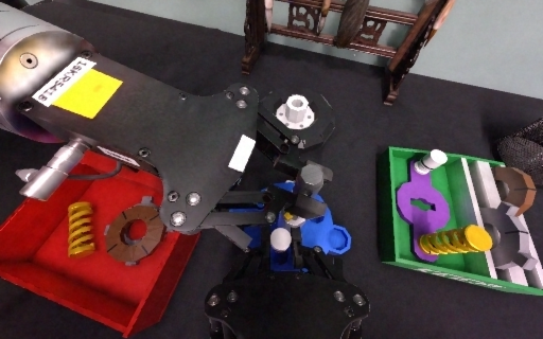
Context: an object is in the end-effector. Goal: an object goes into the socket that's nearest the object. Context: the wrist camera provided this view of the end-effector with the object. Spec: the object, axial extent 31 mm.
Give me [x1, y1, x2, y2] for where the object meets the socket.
[210, 190, 320, 300]
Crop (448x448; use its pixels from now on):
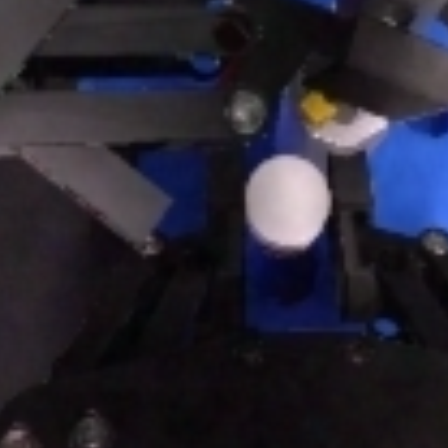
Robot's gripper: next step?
Move the object 1.5 mm right and 9.9 mm down in the image. Then slide it straight in.
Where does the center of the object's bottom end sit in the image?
(282, 217)
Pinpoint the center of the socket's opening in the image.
(286, 264)
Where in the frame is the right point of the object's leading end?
(319, 217)
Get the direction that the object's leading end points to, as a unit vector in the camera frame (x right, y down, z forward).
[0.00, 0.47, 0.88]
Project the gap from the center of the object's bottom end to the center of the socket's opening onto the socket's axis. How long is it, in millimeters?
Unclear from nearly end-on: roughly 9 to 32 mm. A side view would help.
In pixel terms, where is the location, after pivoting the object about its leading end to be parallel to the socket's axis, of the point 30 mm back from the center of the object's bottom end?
(289, 202)
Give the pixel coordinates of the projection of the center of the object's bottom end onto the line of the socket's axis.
(289, 262)
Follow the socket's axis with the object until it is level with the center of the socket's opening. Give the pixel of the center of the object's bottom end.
(279, 223)
